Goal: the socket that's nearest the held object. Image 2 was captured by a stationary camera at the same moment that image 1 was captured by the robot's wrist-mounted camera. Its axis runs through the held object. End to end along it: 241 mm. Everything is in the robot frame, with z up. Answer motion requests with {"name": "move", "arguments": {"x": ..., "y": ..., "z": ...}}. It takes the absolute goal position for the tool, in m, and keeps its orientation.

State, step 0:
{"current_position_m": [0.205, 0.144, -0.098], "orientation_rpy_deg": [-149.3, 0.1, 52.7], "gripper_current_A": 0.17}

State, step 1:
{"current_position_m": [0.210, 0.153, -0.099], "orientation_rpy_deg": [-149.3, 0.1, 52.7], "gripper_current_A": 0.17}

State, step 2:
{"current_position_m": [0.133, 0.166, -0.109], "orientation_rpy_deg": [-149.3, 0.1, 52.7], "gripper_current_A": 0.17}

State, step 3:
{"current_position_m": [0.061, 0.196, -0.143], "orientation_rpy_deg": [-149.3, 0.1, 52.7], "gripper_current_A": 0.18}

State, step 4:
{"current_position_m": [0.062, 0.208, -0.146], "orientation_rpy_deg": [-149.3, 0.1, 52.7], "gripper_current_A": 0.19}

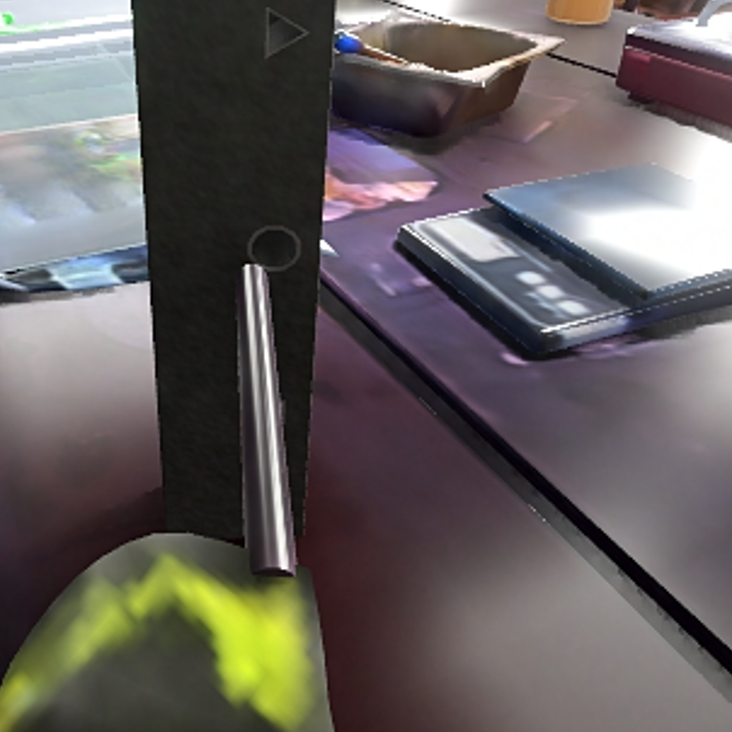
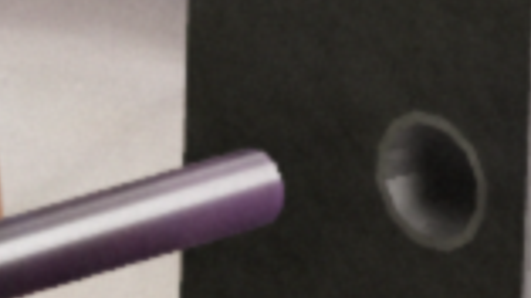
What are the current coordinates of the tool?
[0.062, 0.208, -0.146]
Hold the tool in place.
{"name": "move", "arguments": {"x": 0.062, "y": 0.208, "z": -0.146}}
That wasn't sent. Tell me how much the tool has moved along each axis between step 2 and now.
[-0.071, 0.042, -0.037]
